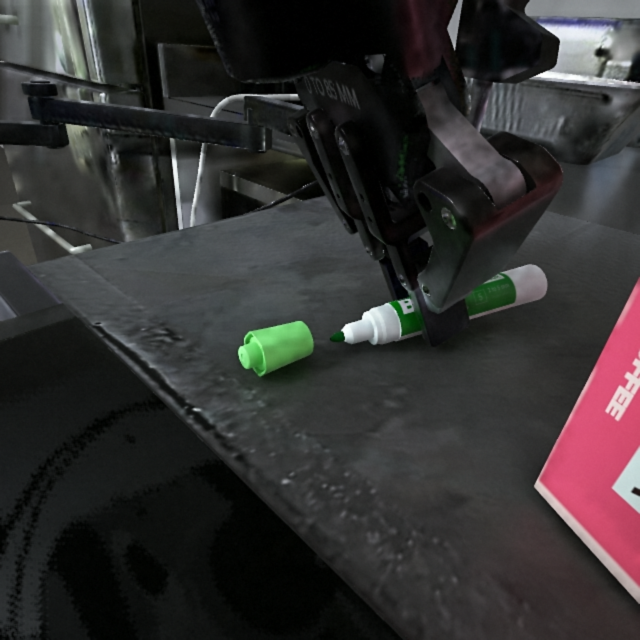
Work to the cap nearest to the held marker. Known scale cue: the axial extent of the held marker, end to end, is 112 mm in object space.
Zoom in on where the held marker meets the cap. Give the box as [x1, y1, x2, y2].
[280, 290, 420, 430]
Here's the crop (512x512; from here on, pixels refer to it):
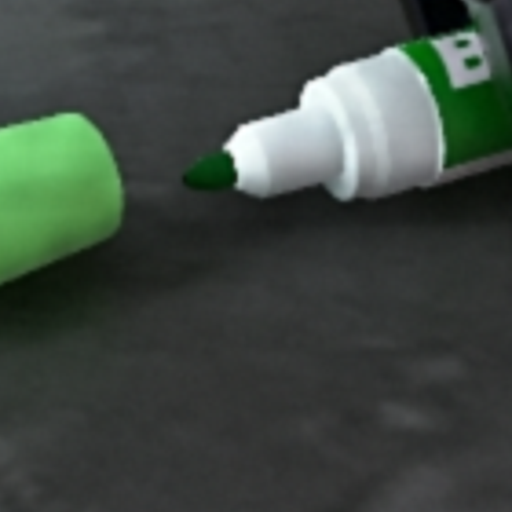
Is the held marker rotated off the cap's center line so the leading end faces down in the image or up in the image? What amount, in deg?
Up, 3°
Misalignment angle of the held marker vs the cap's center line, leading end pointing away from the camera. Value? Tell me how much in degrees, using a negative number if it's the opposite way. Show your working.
Leading end at [184, 181]
30 mm back along its center line: [405, 118]
If it were straight, that would be at [372, 115]
The difference has a component of 36.6 px closer to the camera
At about 5.0 px/mm, that's 36.6 / 5.0 = 7.3 mm
Its rear end leans asin(7.3 / 30) = 14° that way, so its leading end points farther from the camera
Answer: 14
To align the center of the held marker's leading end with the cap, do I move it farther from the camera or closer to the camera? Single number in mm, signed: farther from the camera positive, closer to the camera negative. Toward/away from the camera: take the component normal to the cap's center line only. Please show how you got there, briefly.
Leading end at [184, 181], cap at [86, 175]
Gap along the axis ≈ 12.3 mm
Pushed straight in, it lands at [99, 210]
Its miss has a component of 1.0 px closer to the camera
Scale that way ≈ 4.08 px/mm
Offset = 1.0 / 4.08 = 0.2 mm
Answer: 0.2
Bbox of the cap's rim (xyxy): [54, 119, 119, 232]
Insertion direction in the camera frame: [-0.82, 0.26, -0.51]
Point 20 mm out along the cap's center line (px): [223, 130]
